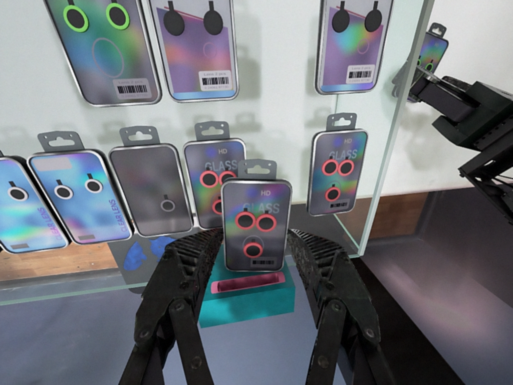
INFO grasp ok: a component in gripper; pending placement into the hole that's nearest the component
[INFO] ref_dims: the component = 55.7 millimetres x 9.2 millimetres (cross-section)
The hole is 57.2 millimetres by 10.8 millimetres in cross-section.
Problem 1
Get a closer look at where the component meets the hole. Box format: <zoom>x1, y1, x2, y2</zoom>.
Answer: <zoom>190, 120, 400, 330</zoom>
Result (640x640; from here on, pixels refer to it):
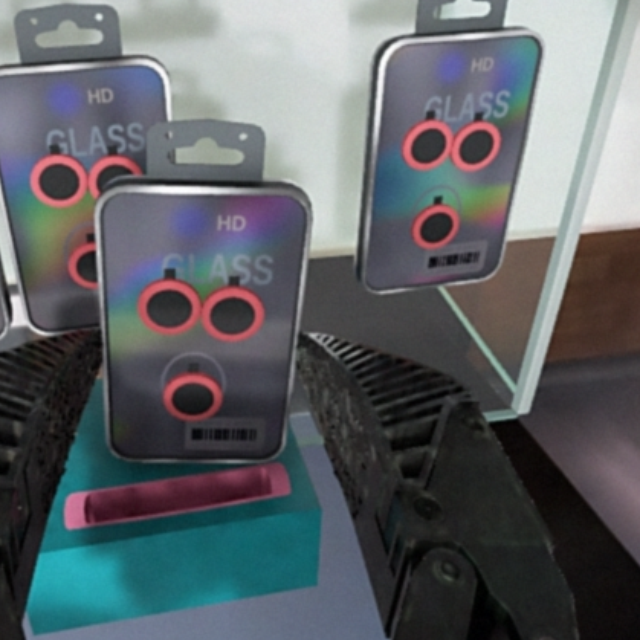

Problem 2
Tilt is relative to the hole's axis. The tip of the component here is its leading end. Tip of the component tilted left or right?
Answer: Left

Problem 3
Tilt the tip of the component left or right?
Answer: Right

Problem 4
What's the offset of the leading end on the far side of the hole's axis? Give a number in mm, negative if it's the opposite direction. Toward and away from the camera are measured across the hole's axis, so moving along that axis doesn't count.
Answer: 10.0

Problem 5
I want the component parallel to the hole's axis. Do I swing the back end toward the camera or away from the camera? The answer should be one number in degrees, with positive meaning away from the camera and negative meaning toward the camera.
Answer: -1

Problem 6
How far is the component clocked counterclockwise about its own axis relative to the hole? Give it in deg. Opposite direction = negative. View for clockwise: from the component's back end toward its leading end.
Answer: -7

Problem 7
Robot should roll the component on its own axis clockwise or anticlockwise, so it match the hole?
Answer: anticlockwise
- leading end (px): (195, 454)
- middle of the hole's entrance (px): (178, 494)
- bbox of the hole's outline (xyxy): [83, 468, 270, 522]
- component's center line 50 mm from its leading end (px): (200, 322)
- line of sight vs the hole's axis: 39°
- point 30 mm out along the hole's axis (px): (171, 421)
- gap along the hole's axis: 5.4 mm
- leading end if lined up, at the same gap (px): (177, 482)
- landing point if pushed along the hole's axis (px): (196, 466)
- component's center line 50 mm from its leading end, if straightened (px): (186, 325)
